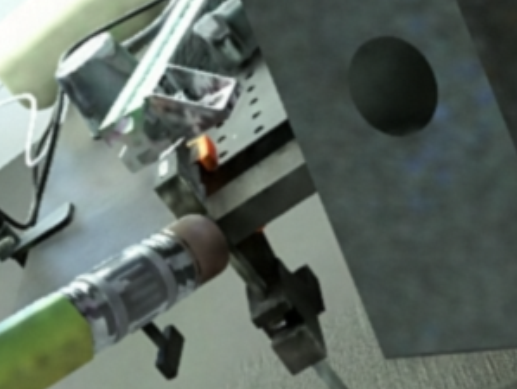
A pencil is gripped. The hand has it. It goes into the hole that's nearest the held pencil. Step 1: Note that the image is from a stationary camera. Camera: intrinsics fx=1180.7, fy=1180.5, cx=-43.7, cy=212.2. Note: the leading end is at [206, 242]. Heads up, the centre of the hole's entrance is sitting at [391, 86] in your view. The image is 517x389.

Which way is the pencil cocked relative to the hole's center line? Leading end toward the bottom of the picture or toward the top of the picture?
up
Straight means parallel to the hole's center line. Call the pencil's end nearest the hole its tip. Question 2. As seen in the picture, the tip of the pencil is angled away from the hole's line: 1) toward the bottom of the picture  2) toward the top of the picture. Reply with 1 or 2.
2
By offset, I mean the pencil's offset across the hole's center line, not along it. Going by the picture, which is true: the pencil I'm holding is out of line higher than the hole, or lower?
lower
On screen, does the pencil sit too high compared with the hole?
No
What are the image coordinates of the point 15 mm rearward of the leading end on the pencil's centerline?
[101, 307]
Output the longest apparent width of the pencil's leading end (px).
67
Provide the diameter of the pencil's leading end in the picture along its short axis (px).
42
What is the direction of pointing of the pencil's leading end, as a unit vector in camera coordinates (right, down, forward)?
[0.78, -0.40, 0.48]
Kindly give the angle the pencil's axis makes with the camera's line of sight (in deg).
52
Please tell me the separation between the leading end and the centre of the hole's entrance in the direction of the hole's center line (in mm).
34.5
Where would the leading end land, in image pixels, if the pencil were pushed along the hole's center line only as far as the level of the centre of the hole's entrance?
[415, 140]
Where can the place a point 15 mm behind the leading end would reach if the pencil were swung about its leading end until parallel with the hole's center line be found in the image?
[96, 296]
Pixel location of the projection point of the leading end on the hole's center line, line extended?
[180, 181]
